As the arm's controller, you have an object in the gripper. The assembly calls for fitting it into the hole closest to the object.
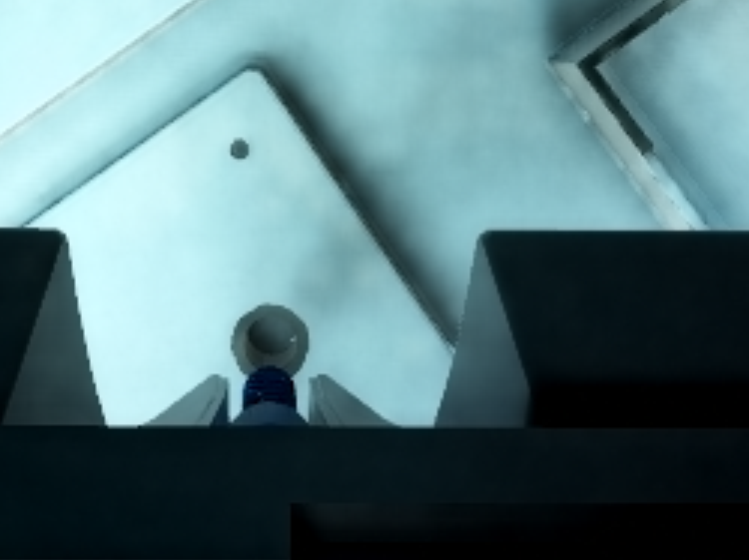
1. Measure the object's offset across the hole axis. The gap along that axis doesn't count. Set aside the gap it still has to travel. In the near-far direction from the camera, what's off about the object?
It's too far from the camera.

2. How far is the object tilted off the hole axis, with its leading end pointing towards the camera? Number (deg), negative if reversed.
3

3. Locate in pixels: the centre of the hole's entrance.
x=270, y=344

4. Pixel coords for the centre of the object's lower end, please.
x=269, y=392

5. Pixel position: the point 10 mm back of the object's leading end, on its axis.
x=268, y=418

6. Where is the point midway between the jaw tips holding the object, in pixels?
x=264, y=402

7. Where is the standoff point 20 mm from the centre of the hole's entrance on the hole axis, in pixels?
x=266, y=382

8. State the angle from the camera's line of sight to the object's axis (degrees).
20°

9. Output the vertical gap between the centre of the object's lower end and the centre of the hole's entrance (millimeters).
12.3 mm

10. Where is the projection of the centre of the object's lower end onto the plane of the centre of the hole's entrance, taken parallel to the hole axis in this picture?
x=271, y=368

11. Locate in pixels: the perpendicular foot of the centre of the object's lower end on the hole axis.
x=268, y=366
